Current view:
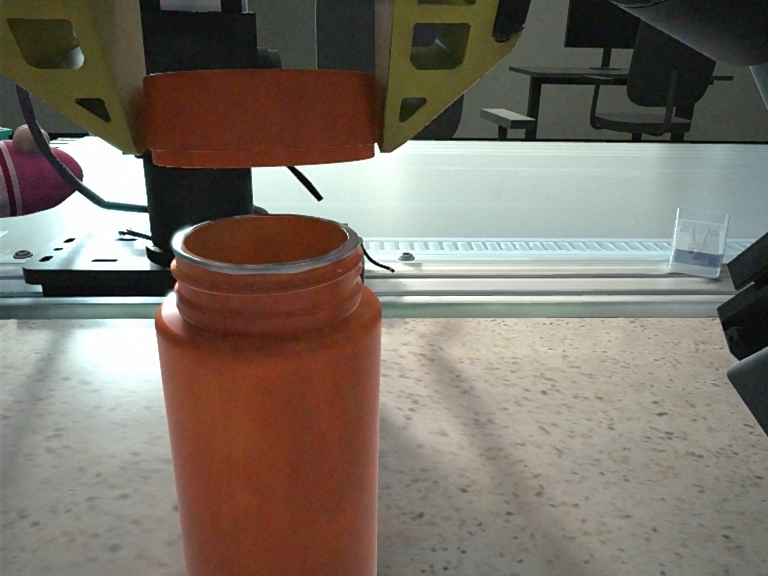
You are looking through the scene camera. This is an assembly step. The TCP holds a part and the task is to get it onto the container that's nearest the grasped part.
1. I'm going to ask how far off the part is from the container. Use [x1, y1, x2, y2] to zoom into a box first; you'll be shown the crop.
[70, 0, 450, 380]
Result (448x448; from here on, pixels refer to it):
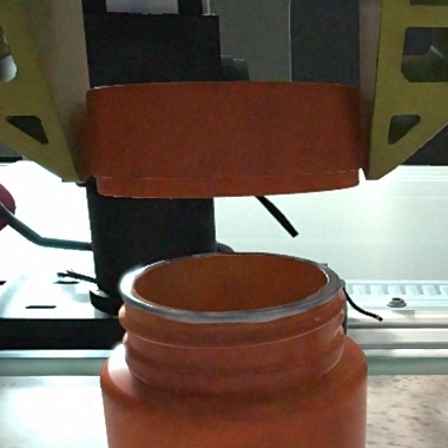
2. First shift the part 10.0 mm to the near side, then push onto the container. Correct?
No. Swing the part's back end 7° to the near side, pivoting on its lower end. Then make that move, and push it straight on.
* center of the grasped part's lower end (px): x=232, y=187
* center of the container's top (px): x=232, y=279
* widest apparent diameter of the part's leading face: 260 px
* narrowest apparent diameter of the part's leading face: 17 px
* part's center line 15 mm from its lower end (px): x=227, y=107
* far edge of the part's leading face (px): x=231, y=180
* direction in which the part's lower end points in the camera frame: [0.02, 0.97, 0.26]
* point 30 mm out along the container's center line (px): x=225, y=116
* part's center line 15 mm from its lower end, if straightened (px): x=228, y=107
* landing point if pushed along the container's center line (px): x=235, y=264
